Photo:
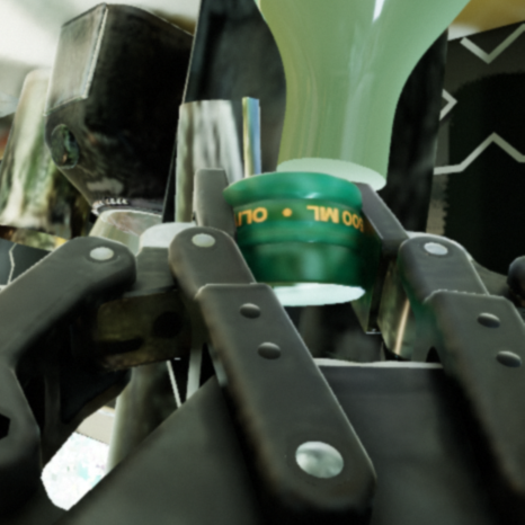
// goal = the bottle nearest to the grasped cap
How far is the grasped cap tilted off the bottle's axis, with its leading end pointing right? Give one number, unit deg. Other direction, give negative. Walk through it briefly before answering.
Leading end at [289, 192]
20 mm back along its center line: [292, 280]
If it were straight, that would be at [276, 279]
The difference has a component of 16.5 px right
At about 4.71 px/mm, that's 16.5 / 4.71 = 3.5 mm
Its rear end leans asin(3.5 / 20) = 10° that way, so its leading end points left
Final answer: -10

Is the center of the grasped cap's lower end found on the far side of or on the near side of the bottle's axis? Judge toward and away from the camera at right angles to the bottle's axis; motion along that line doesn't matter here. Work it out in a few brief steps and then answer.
Leading end at [289, 192], bottle at [330, 176]
Gap along the axis ≈ 7.2 mm
Pushed straight on, it lands at [294, 162]
Its miss has a component of 9.7 px to the near side
Scale that way ≈ 1.36 px/mm
Offset = 9.7 / 1.36 = 7.1 mm
Final answer: Near side

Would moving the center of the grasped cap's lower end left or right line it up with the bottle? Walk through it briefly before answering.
Leading end at [289, 192], bottle at [330, 176]
Gap along the axis ≈ 7.2 mm
Pushed straight on, it lands at [294, 162]
Its miss has a component of 37.5 px left
Scale that way ≈ 4.4 px/mm
Offset = 37.5 / 4.4 = 8.5 mm
Final answer: Right
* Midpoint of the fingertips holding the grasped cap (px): [274, 207]
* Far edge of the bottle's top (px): [326, 192]
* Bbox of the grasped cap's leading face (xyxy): [220, 168, 360, 211]
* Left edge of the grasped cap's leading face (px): [220, 193]
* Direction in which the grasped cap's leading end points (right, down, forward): [0.03, -0.94, 0.35]
